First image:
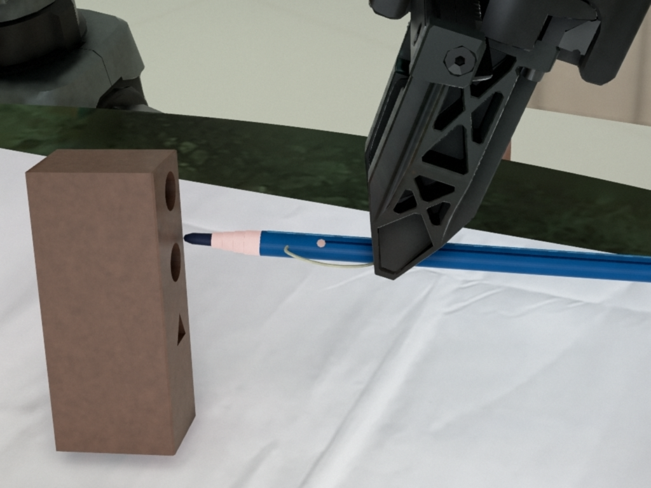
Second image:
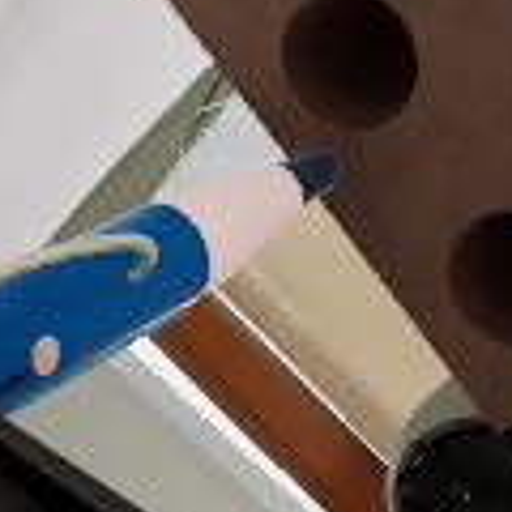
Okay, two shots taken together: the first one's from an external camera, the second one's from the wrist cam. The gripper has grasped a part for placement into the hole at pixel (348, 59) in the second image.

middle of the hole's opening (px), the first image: (175, 262)
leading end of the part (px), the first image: (183, 237)
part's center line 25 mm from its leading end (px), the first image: (274, 244)
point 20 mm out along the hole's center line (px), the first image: (248, 263)
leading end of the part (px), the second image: (333, 162)
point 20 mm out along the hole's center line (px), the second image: (223, 140)
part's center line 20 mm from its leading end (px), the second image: (178, 247)
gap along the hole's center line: 1 mm
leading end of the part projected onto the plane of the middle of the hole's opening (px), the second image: (339, 157)
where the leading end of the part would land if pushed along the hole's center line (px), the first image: (179, 237)

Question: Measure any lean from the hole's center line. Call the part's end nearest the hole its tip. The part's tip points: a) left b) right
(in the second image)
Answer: b

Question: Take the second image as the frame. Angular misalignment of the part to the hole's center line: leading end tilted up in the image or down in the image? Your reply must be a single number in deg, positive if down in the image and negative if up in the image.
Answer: 0.5

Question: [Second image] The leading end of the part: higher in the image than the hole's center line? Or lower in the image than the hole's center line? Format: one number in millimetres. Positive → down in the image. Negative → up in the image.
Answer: 8

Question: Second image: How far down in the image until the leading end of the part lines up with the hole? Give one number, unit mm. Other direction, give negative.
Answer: -8

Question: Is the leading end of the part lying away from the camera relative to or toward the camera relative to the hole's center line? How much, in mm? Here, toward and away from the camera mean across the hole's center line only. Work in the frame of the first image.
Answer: 4 mm away

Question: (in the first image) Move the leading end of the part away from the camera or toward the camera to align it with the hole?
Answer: toward

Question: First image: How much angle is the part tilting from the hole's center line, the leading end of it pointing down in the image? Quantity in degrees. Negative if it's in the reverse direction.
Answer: -3.1

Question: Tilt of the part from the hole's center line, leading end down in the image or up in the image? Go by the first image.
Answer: up

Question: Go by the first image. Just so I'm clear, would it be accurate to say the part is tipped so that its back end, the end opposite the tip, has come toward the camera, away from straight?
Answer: No
